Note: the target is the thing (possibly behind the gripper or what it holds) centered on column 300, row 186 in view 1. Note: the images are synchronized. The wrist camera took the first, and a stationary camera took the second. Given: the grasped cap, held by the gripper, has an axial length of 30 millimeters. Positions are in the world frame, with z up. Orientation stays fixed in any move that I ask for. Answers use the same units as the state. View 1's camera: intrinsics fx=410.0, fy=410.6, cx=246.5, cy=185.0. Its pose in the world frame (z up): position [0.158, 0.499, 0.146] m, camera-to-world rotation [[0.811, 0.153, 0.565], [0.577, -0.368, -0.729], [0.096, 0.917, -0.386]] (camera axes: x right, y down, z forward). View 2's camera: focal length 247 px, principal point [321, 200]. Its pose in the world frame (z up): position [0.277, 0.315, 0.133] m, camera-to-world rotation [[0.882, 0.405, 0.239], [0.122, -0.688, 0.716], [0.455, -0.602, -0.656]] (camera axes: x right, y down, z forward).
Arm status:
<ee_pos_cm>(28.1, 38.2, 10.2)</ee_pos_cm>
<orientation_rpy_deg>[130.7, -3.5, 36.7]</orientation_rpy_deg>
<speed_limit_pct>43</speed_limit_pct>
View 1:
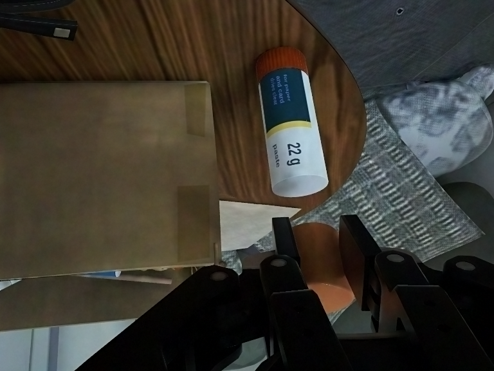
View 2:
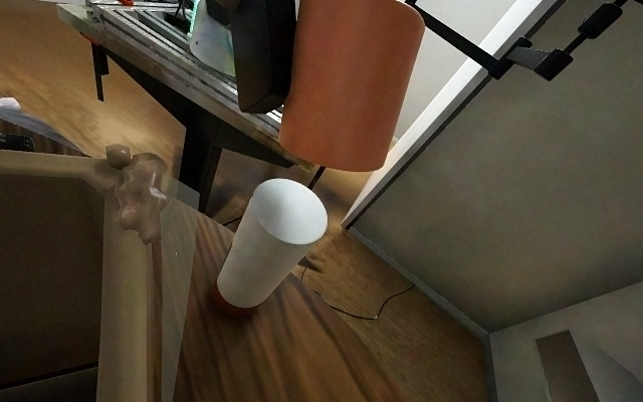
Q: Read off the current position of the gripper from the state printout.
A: (28.1, 38.2, 10.2)
